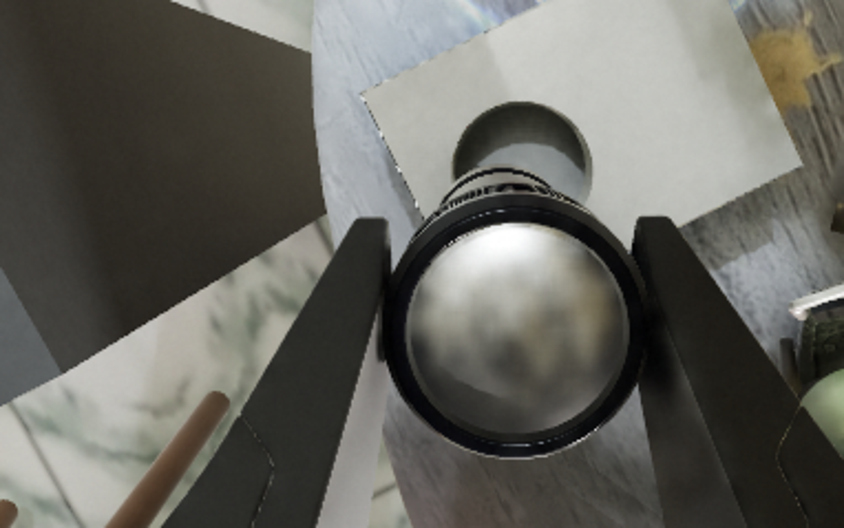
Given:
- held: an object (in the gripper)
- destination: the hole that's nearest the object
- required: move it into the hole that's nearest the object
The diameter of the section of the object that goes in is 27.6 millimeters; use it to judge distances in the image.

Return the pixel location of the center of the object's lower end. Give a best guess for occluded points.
(501, 230)

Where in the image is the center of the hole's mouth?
(522, 172)

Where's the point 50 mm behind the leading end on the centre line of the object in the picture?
(506, 265)

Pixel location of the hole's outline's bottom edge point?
(522, 243)

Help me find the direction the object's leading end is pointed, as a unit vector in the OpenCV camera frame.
[-0.06, -0.11, 0.99]

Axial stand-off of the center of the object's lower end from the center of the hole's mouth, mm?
Hard to tell from nearly end-on: about 0 to 19 mm. A look from the side would settle it.

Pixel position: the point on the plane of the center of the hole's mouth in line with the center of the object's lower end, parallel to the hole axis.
(501, 229)

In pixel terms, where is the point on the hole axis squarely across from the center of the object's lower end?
(522, 173)

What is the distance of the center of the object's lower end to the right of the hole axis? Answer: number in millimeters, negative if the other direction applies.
-4.5

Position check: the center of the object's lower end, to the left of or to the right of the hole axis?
left

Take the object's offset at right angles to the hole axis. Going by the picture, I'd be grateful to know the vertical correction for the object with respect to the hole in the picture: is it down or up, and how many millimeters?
Up, 11.9 mm

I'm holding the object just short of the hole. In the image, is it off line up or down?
down

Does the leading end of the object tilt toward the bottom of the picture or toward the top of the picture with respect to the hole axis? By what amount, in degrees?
up, 1°
